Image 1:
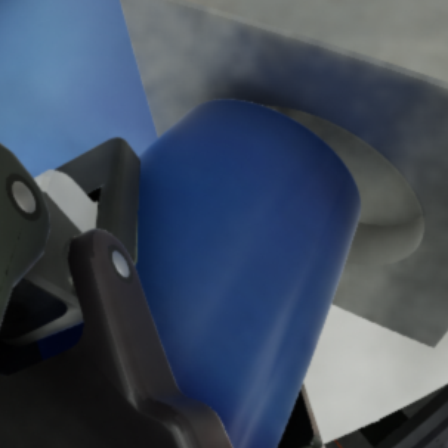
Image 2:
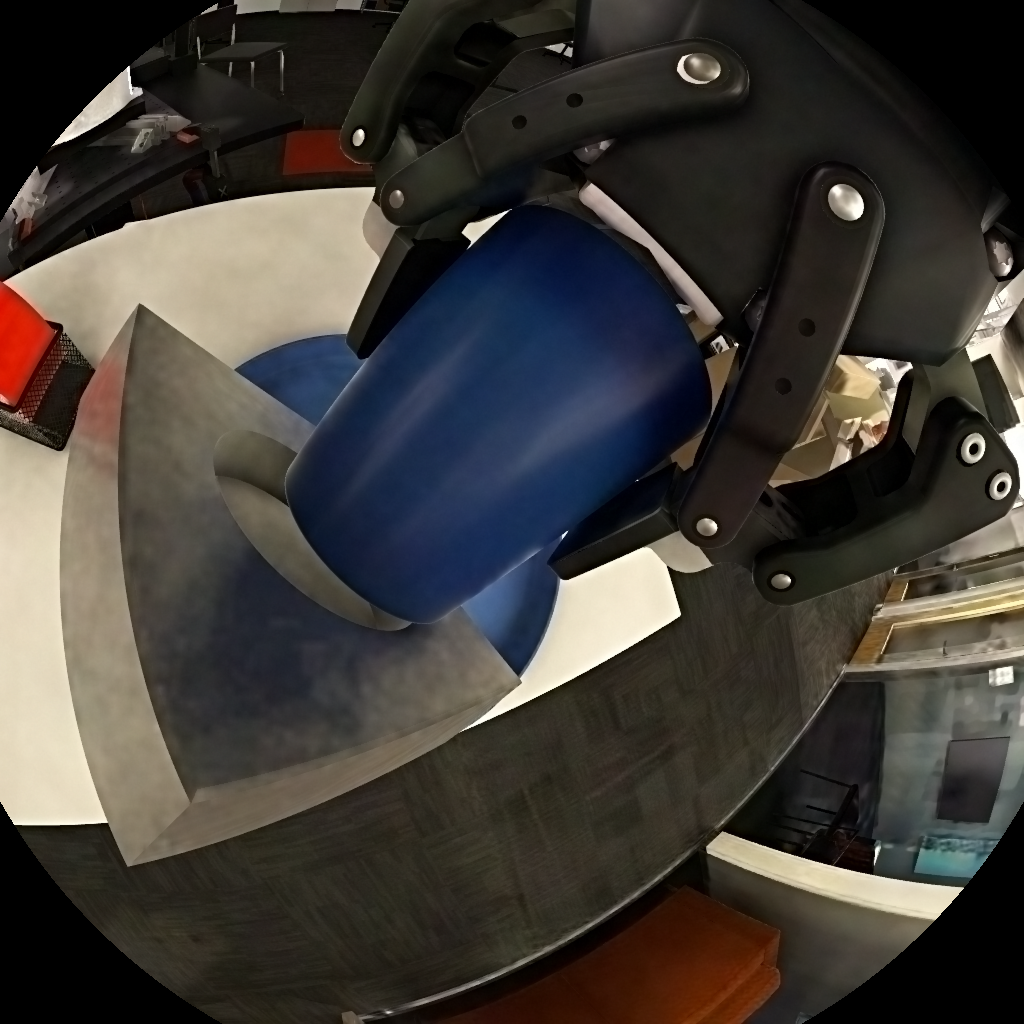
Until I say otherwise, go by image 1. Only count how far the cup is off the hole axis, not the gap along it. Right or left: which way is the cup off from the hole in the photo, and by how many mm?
Left, 13.9 mm
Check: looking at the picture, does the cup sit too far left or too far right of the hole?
Too far left
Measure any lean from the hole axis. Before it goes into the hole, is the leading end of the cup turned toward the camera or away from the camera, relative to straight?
away
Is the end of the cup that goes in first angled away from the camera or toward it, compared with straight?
away
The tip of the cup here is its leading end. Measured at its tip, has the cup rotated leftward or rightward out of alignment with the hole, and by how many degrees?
Leftward, 2°
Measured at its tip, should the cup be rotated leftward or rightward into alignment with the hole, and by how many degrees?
Rightward, 2°
